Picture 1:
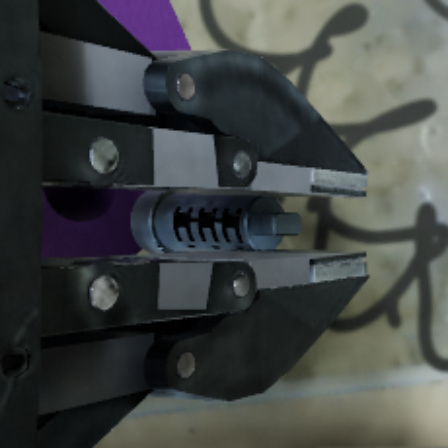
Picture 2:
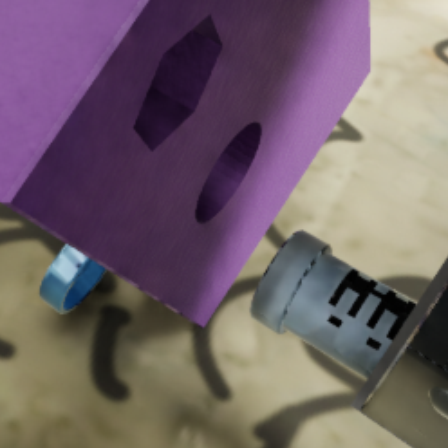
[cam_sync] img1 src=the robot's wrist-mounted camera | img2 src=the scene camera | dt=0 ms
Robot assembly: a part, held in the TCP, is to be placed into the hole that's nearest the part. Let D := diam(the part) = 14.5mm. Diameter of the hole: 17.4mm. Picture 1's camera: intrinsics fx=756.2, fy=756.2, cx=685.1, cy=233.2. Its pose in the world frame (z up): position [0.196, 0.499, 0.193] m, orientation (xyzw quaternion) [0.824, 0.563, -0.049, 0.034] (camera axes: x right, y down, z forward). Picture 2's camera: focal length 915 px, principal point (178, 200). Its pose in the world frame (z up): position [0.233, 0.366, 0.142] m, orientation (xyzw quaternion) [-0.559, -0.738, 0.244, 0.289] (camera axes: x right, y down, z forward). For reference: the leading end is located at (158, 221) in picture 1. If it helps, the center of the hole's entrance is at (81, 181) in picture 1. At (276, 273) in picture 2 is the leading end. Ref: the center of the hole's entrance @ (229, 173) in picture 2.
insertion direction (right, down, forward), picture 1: [-0.99, -0.03, 0.12]
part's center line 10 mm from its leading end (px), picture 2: (337, 309)
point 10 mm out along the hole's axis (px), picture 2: (285, 207)
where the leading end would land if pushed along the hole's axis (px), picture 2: (194, 222)
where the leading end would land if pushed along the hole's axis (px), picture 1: (98, 219)
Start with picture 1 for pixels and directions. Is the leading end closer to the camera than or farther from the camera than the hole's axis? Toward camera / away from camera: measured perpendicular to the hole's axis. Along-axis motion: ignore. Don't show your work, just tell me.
farther
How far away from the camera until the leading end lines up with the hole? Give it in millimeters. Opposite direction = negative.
-4
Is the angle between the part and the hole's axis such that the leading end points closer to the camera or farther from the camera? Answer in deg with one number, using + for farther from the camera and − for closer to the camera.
2
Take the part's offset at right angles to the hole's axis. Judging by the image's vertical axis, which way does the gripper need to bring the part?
Up
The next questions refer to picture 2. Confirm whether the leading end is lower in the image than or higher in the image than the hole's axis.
lower
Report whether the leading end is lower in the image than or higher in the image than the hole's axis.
lower
